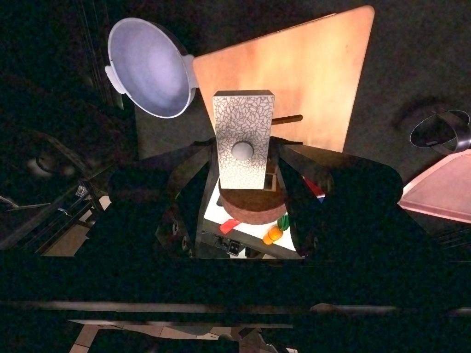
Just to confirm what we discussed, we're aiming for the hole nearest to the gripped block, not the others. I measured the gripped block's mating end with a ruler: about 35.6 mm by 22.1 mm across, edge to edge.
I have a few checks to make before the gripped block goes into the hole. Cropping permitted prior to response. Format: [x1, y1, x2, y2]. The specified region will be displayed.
[120, 70, 370, 320]
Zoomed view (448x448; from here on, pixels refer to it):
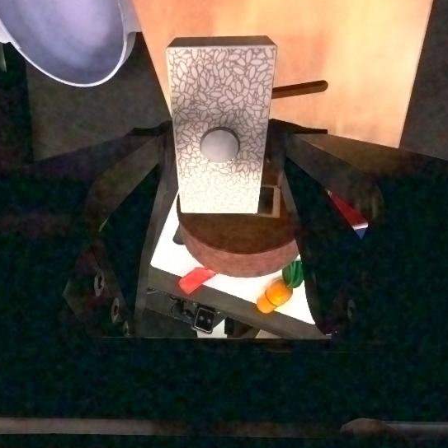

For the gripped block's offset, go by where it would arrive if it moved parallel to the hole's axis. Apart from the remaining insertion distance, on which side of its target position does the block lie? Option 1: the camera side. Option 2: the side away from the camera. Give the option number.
1

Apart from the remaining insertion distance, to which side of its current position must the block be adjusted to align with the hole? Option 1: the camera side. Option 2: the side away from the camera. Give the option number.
2

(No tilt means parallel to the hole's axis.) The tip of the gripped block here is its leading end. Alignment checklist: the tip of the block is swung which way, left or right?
left

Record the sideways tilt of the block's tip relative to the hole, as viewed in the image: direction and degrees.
Left, 3°

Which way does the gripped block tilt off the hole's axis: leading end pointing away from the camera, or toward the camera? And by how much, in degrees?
toward, 6 deg

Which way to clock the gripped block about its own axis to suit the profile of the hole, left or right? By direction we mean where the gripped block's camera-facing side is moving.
left

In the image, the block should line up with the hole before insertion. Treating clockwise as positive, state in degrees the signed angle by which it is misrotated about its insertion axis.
-10°
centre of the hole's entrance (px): [242, 197]
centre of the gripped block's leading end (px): [218, 199]
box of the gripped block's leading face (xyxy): [180, 186, 257, 214]
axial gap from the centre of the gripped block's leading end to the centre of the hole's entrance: 21.9 mm
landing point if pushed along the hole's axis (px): [220, 228]
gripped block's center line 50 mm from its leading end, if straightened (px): [212, 103]
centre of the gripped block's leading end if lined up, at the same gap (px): [242, 169]
